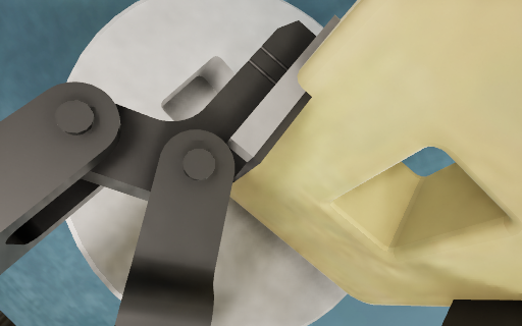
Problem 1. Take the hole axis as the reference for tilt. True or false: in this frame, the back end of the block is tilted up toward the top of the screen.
True

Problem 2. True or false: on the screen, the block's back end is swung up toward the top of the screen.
True

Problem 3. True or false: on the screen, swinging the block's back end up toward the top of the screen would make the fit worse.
True

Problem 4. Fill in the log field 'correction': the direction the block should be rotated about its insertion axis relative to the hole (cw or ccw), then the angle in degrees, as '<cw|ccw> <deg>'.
cw 3

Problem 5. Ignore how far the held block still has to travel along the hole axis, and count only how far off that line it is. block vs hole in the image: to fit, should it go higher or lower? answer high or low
high

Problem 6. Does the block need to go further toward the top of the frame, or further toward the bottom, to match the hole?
Further toward the top

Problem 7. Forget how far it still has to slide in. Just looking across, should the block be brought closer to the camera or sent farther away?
closer
